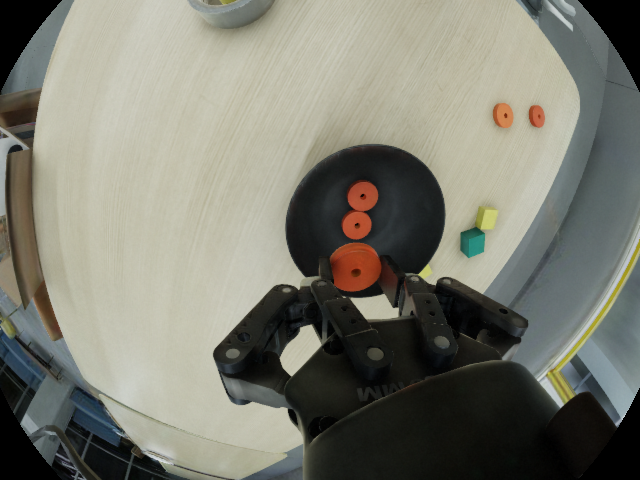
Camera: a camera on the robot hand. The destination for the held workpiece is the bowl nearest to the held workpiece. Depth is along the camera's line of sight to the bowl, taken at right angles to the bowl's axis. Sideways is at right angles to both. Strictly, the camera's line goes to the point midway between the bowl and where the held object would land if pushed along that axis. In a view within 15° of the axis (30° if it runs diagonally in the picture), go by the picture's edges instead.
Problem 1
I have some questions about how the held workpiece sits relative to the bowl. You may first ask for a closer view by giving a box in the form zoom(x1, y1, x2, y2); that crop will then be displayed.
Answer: zoom(170, 0, 550, 380)
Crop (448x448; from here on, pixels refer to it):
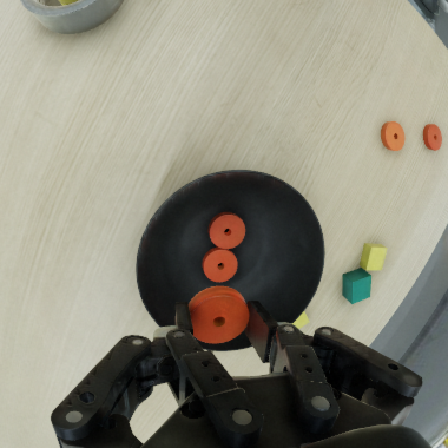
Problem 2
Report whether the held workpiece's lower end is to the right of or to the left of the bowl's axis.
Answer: Left
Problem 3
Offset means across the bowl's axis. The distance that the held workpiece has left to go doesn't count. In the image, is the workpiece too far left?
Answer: Yes
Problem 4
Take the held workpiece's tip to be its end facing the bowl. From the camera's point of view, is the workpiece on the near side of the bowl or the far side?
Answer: The near side.
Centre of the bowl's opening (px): [237, 272]
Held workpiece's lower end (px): [216, 310]
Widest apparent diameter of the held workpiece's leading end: 60 px
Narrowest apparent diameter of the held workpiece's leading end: 47 px
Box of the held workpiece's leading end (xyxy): [186, 285, 245, 333]
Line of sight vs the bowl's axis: 28°
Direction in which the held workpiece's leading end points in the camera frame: [-0.06, -0.52, 0.85]
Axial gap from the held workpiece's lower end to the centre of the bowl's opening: 68.5 mm
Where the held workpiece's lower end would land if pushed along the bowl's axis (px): [201, 267]
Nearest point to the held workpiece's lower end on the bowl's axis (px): [263, 316]
